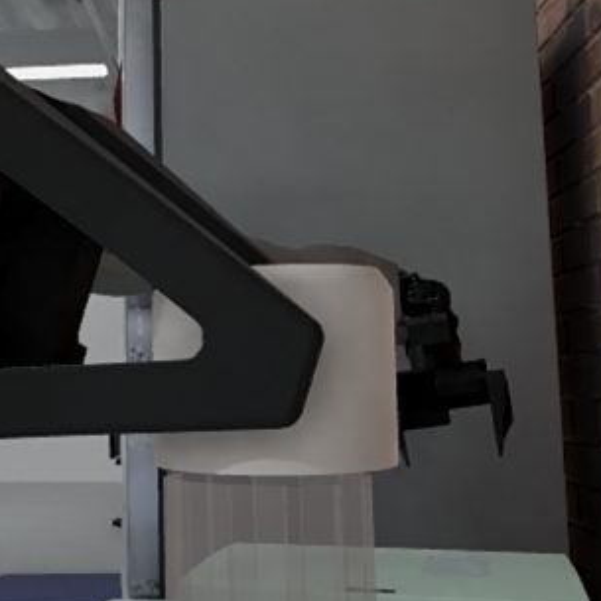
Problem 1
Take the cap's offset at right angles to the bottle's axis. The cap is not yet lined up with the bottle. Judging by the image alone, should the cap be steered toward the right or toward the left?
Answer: Toward the left
